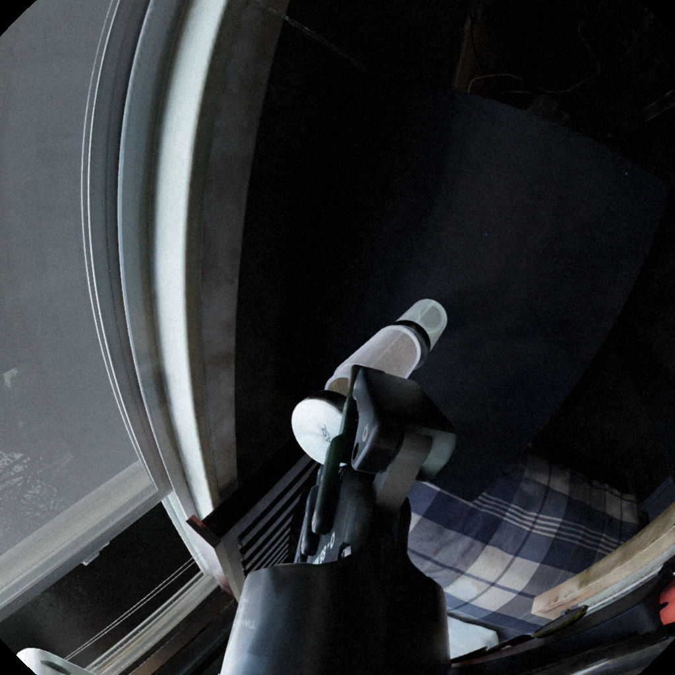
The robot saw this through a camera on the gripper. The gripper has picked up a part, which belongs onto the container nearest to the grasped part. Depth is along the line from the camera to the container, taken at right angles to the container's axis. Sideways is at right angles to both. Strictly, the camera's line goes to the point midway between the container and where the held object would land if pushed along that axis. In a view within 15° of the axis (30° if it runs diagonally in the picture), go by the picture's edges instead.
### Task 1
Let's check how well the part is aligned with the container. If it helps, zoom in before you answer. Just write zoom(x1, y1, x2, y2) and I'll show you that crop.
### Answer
zoom(290, 360, 420, 490)
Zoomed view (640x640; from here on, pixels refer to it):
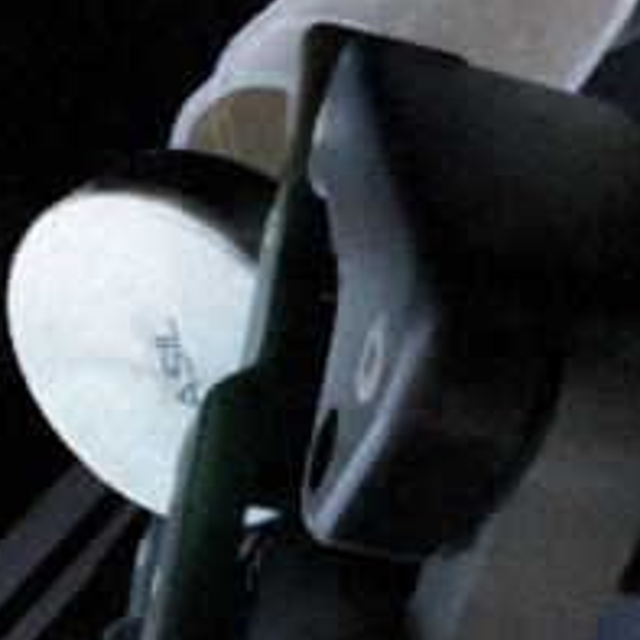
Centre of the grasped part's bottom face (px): x=222, y=316
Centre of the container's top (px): x=294, y=202
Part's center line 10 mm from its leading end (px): x=176, y=357
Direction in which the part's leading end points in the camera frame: [0.52, -0.26, 0.82]
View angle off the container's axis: 45°
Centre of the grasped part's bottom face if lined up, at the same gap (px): x=197, y=306
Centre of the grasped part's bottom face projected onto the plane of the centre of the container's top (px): x=318, y=210

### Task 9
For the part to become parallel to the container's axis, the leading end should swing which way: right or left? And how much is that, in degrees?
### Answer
Left, 4°

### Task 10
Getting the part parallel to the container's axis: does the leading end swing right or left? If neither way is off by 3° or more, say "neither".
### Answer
Left

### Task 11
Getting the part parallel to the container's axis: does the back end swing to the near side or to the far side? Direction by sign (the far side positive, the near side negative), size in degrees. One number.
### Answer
5

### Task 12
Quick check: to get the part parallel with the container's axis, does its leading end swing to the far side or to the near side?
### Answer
Near side

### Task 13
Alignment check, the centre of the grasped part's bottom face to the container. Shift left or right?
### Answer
Left
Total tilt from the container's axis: 7°
